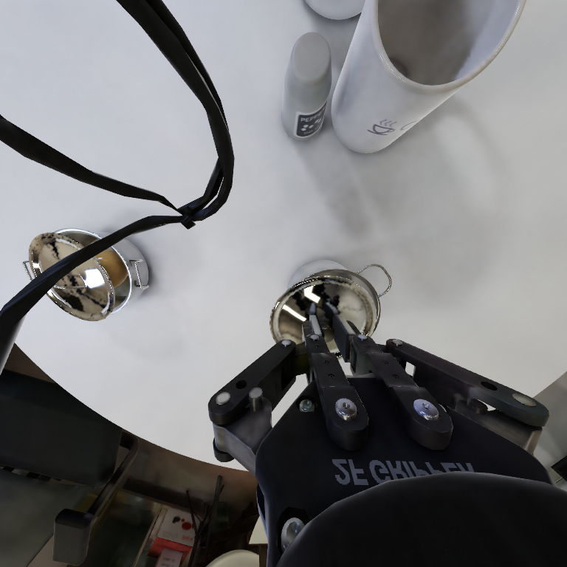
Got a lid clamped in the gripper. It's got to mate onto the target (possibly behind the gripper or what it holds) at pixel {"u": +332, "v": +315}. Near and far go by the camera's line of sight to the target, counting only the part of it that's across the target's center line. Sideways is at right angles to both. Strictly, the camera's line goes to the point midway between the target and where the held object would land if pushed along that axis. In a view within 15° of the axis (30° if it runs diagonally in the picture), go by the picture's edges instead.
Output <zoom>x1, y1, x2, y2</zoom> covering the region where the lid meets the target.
<zoom>190, 190, 430, 430</zoom>
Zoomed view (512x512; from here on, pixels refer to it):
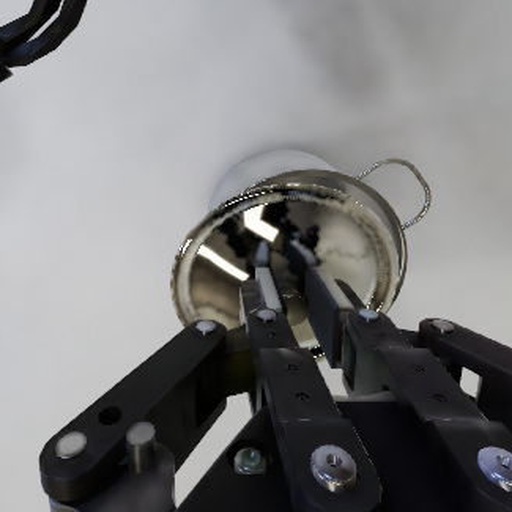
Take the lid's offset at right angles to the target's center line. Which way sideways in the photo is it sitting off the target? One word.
left
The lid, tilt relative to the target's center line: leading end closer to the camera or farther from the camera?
closer
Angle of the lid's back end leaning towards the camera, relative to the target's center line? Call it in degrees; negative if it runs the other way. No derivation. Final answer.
-8
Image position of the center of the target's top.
[303, 269]
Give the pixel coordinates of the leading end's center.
[281, 283]
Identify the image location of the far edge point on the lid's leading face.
[312, 348]
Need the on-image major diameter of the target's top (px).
208
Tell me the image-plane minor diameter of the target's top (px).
183
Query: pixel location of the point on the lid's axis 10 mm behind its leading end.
[285, 298]
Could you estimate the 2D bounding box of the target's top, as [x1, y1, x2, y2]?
[201, 169, 407, 355]
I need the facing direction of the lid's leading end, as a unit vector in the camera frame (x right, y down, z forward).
[0.00, -0.42, 0.91]
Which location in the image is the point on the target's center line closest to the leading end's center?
[308, 279]
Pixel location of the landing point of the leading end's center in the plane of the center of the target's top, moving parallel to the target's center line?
[277, 273]
